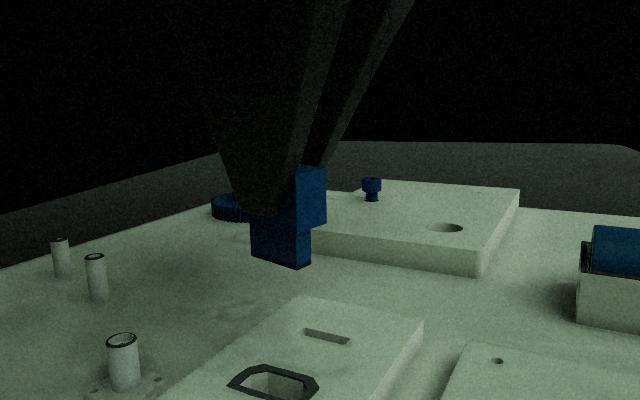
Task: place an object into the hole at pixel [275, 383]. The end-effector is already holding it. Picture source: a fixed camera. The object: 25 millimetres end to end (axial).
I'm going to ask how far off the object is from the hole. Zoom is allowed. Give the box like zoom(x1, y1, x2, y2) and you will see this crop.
zoom(170, 110, 460, 400)
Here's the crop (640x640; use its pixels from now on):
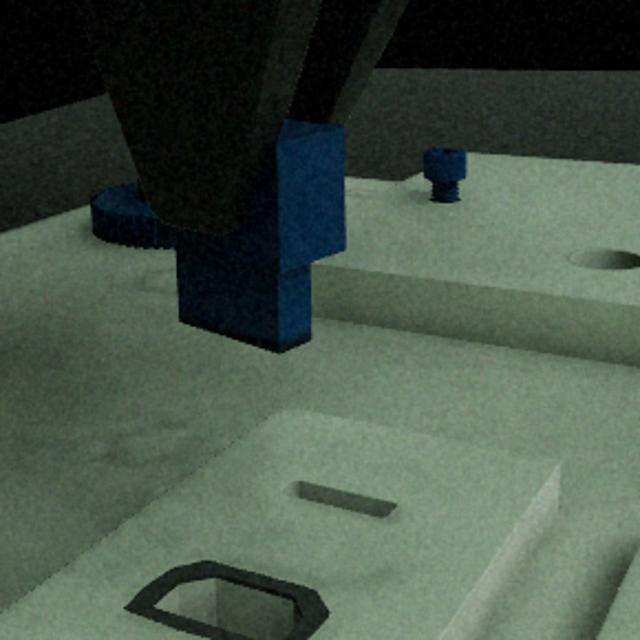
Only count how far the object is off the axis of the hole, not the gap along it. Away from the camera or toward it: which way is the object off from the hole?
away
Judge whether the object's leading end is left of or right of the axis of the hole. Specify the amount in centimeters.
Right, 0.38 cm
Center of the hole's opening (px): (232, 603)
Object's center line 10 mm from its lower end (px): (250, 249)
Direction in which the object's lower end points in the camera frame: [0.02, 0.97, 0.24]
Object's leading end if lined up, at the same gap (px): (221, 357)
